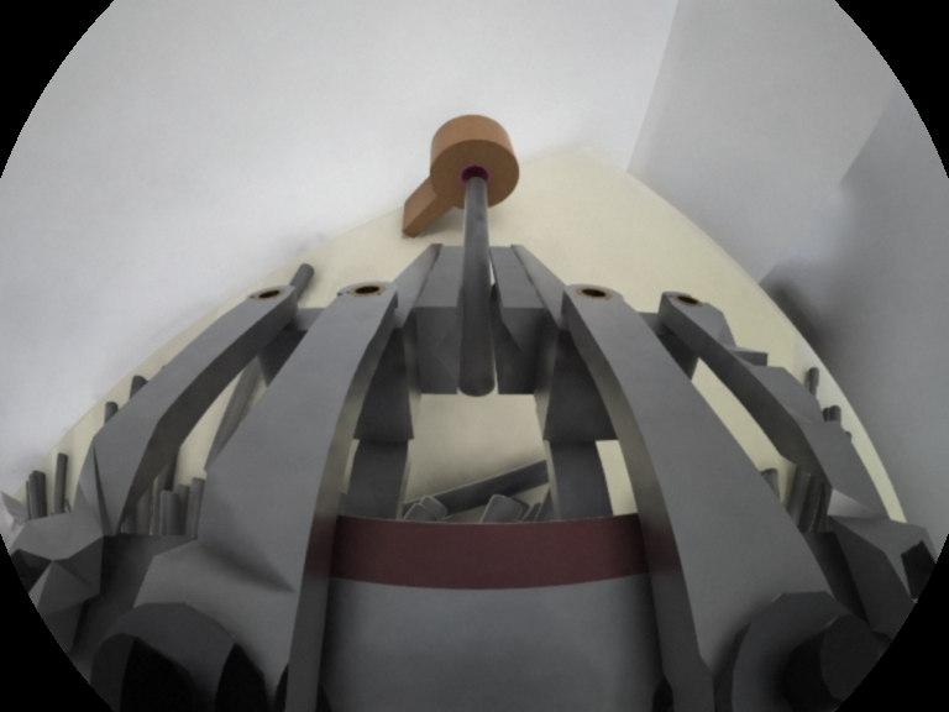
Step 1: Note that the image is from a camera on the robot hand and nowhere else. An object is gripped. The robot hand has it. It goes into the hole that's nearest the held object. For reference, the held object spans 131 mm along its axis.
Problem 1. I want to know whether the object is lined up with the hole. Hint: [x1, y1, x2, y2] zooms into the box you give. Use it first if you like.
[390, 120, 520, 250]
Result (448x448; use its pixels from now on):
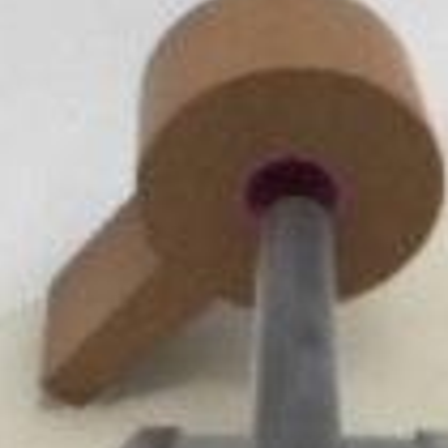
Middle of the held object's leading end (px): (295, 223)
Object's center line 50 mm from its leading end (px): (296, 382)
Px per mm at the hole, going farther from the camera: 4.8
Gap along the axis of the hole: 7.4 mm
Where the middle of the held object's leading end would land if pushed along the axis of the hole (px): (292, 198)
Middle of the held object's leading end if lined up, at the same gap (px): (294, 222)
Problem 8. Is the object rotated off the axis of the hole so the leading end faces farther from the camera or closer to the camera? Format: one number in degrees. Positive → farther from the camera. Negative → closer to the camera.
11
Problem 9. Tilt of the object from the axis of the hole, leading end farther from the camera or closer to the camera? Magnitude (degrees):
Farther, 11°
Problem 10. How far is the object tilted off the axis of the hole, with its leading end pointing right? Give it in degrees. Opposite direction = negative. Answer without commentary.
3
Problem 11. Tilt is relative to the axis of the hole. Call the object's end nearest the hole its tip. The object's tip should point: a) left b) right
a
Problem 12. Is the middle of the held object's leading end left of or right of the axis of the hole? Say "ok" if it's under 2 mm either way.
ok
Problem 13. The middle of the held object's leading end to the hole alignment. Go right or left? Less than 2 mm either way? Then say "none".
none
